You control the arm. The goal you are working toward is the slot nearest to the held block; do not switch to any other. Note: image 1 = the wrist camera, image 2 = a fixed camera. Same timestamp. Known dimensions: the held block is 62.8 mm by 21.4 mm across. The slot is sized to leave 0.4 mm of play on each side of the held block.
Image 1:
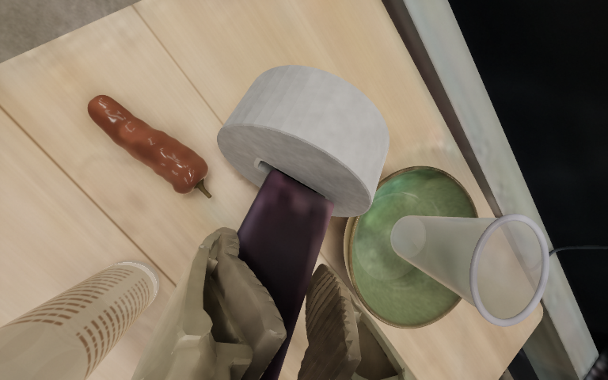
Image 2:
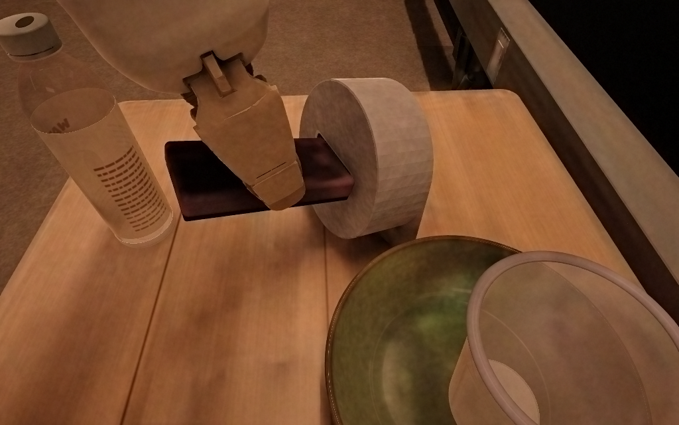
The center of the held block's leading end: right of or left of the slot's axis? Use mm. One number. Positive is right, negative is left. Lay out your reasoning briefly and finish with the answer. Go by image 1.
Leading end at x=301, y=189, slot at x=291, y=182
Gap along the axis ≈ 1.7 mm
Pushed straight in, it lands at x=302, y=187
Its miss has a component of 12.1 px right
Scale that way ≈ 1.15 px/mm
Offset = 12.1 / 1.15 = 10.5 mm
Answer: 10.5
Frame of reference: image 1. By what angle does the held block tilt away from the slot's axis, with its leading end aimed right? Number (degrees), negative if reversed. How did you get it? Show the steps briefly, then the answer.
Leading end at x=301, y=189
50 mm back along its center line: x=278, y=243
If it were straight, that would be at x=276, y=243
The difference has a component of 1.4 px right
At about 1.29 px/mm, that's 1.4 / 1.29 = 1.1 mm
Its rear end leans asin(1.1 / 50) = 1° that way, so its leading end points left
Answer: -1
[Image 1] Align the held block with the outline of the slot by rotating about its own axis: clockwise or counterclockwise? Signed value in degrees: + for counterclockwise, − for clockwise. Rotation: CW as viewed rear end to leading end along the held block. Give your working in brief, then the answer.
Across its leading end, its midline runs from x=270, y=171 to x=329, y=205
Matched to the slot, that would run from x=270, y=171 to x=329, y=205
So it's rolled about 0°
Answer: 0
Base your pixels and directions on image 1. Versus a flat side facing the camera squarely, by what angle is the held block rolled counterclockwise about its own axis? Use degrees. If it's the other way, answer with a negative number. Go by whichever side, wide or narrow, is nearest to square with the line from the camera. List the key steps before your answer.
Across its leading end, its midline runs from x=270, y=171 to x=329, y=205
Square to the camera, that would run from x=269, y=175 to x=333, y=202
So it's rolled about 16° clockwise
Answer: -16
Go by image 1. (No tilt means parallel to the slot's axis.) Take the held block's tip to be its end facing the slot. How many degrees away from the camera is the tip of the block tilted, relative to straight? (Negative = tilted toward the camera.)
5°
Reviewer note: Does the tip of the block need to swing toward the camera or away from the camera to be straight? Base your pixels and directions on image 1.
The tip needs to swing 5° toward the camera.
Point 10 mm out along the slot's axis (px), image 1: x=286, y=192
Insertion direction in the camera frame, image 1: [0.39, -0.86, 0.34]
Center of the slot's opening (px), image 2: x=331, y=162
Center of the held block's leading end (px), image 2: x=335, y=167
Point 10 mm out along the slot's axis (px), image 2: x=321, y=163
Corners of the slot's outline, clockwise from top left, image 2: x=318, y=131, x=351, y=175, x=345, y=195, x=314, y=151
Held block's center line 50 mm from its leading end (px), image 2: x=281, y=171
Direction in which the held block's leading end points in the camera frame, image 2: [0.84, -0.13, 0.53]
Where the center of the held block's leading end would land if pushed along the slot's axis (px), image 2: x=337, y=167
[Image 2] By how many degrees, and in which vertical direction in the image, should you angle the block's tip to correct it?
4° up
